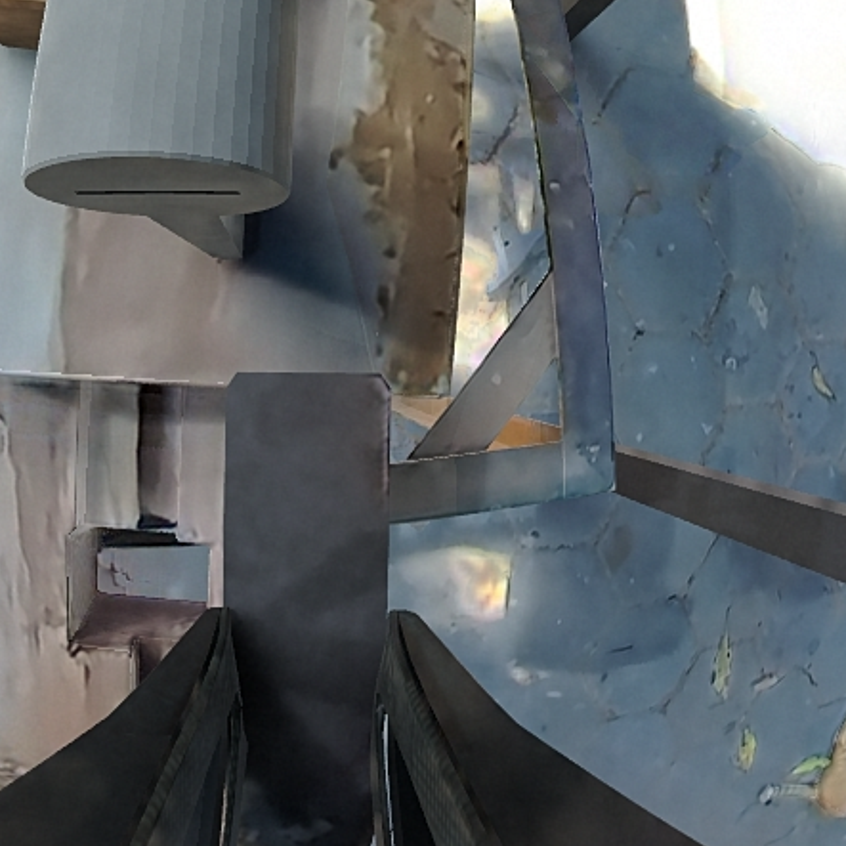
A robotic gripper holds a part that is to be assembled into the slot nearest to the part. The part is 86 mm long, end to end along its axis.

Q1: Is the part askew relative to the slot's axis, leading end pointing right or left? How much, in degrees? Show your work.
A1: Leading end at (309, 371)
50 mm back along its center line: (304, 704)
If it were straight, that would be at (299, 704)
The difference has a component of 4.3 px right
At about 6.64 px/mm, that's 4.3 / 6.64 = 0.6 mm
Its tail end leans asin(0.6 / 50) = 1° that way, so its leading end points left
Final answer: 1 deg left

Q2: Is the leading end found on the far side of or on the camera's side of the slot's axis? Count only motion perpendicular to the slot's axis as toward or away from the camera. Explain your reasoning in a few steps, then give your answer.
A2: Leading end at (309, 371), slot at (155, 192)
Gap along the axis ≈ 24.8 mm
Pushed straight in, it lands at (315, 192)
Its miss has a component of 7.3 px towards the camera
Scale that way ≈ 1.59 px/mm
Offset = 7.3 / 1.59 = 4.6 mm
Final answer: camera's side

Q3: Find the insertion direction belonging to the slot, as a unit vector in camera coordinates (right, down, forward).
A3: [0.03, -1.00, -0.01]

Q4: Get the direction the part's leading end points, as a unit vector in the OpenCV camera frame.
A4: [0.02, -1.00, -0.01]

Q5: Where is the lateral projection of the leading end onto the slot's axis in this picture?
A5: (147, 365)

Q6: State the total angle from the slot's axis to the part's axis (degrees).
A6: 1
